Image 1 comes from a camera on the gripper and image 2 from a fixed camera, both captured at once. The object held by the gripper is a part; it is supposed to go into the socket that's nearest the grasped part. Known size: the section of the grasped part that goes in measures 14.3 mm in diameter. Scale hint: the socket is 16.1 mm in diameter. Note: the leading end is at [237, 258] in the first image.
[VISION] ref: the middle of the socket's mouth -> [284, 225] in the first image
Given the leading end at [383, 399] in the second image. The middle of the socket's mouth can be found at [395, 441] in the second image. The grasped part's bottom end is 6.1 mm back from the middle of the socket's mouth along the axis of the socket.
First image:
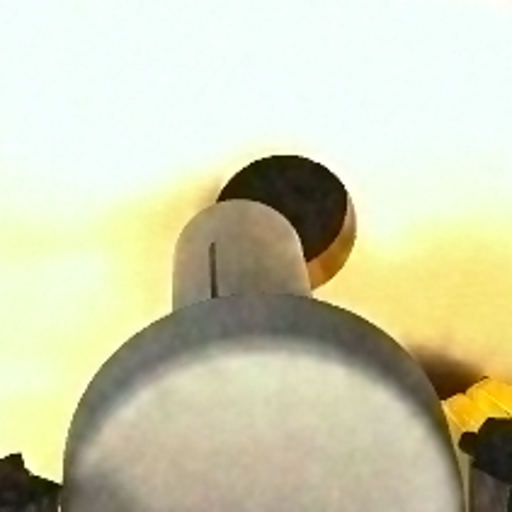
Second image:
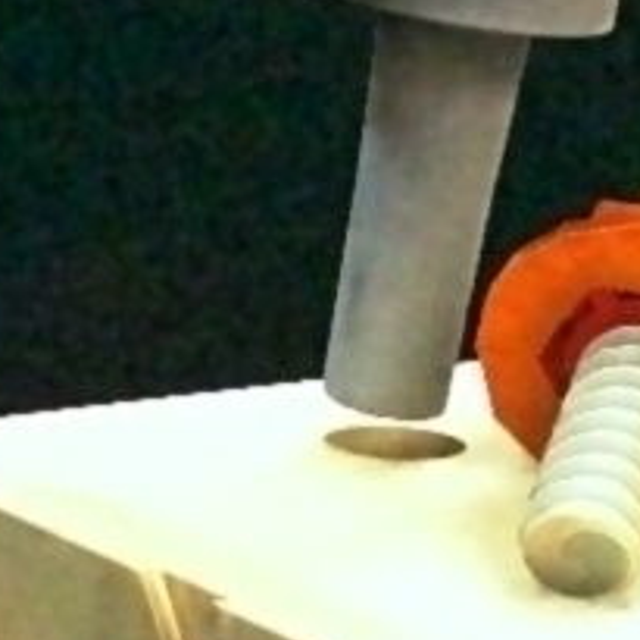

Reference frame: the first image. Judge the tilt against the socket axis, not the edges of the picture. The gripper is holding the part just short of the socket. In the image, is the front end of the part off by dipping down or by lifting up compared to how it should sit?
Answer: up
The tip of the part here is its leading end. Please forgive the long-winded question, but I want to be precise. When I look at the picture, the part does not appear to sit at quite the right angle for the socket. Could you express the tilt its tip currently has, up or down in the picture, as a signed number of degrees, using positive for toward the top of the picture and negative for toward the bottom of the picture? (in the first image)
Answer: +8°
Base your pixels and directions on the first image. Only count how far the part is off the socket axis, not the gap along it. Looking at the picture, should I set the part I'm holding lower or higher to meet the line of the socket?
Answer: higher
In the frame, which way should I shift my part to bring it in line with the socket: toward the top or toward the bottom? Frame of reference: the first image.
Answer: top
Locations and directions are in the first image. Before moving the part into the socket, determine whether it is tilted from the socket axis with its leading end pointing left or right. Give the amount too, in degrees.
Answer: 0 degrees
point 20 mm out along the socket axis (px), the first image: [295, 272]
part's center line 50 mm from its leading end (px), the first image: [261, 499]
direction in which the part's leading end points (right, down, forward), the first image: [-0.03, -0.30, 0.95]
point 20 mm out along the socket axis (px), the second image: [406, 269]
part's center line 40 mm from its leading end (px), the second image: [450, 49]
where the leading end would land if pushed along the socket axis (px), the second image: [380, 452]
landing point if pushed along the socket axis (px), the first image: [236, 244]
